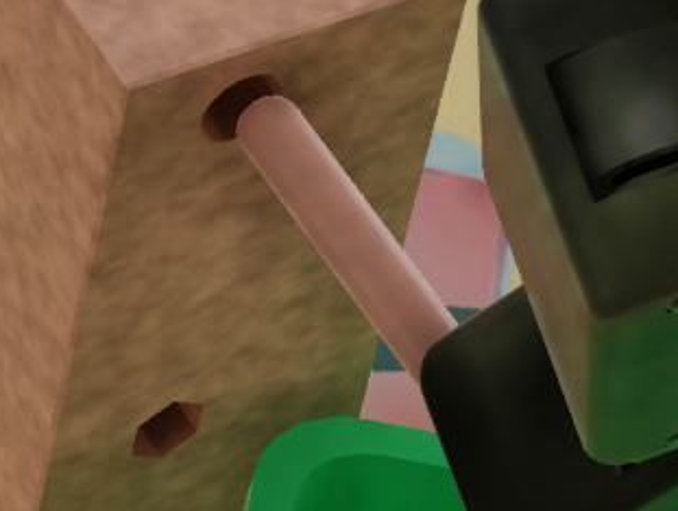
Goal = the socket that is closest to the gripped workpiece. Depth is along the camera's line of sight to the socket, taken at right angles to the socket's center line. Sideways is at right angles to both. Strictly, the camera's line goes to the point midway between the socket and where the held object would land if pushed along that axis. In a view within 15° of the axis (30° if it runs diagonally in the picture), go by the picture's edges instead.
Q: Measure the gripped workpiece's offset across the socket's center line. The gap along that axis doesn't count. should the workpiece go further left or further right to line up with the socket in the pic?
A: further left
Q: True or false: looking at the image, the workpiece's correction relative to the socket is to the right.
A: False
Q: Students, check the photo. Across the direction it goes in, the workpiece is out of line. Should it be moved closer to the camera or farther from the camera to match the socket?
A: Farther
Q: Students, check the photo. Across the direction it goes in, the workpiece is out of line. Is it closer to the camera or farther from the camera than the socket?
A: Closer
